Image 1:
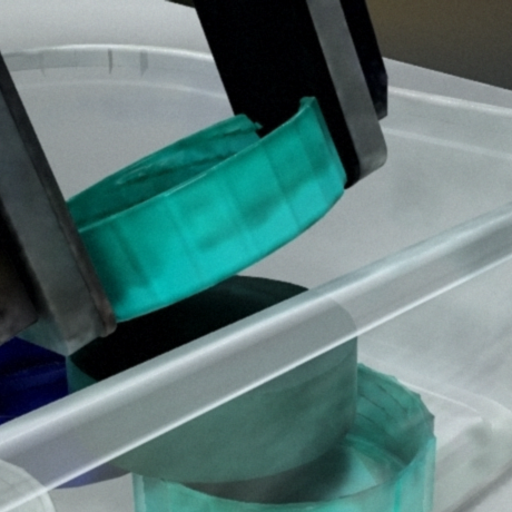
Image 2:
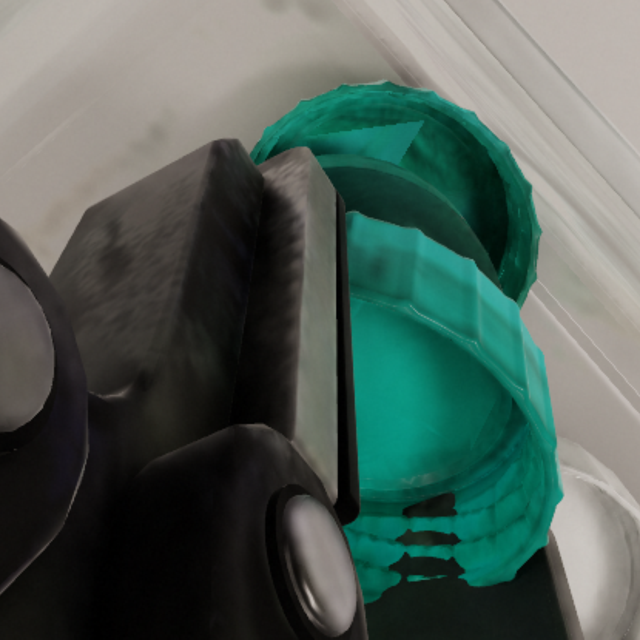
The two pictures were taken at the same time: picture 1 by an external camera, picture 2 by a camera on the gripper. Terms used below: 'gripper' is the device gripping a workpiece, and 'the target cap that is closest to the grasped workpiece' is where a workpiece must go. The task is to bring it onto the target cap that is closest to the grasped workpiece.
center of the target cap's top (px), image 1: (212, 330)
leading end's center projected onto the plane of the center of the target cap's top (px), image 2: (344, 329)
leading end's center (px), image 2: (346, 363)
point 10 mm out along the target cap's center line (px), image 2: (346, 357)
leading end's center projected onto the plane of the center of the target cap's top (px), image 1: (209, 330)
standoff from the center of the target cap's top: 11 mm
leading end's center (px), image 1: (206, 253)

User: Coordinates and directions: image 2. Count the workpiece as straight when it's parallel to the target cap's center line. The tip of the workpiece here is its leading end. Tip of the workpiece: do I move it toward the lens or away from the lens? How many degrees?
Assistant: Away from the lens, 24°

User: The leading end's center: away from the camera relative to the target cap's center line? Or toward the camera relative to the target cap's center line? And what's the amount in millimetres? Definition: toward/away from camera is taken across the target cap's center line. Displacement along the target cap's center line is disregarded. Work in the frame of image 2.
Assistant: 0 mm

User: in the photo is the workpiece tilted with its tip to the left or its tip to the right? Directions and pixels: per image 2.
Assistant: right
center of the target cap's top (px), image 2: (344, 325)
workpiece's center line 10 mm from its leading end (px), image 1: (170, 182)
